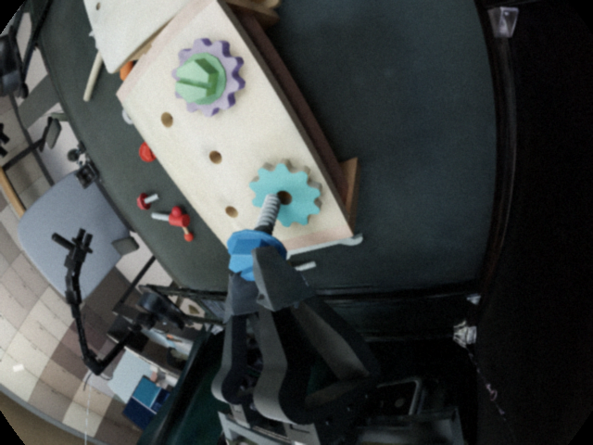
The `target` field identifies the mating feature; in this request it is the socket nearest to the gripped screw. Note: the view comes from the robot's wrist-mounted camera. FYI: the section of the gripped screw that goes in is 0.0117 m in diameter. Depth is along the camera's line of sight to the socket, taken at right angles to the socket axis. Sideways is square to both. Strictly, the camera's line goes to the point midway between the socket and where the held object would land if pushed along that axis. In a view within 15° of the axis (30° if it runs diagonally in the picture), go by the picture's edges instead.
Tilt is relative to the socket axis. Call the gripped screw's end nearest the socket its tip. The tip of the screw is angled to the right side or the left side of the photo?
It is angled to the left side.

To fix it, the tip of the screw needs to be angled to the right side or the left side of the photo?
It needs to be angled to the right side.

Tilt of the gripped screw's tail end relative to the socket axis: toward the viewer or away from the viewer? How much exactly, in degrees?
Away, 1 deg
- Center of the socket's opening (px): (283, 198)
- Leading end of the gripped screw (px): (272, 199)
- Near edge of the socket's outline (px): (287, 192)
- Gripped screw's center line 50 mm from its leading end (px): (253, 256)
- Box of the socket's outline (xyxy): [275, 190, 292, 205]
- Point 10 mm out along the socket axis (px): (279, 206)
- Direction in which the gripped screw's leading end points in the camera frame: [0.14, -0.70, 0.70]
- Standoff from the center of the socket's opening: 4.3 mm
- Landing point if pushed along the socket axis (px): (274, 195)
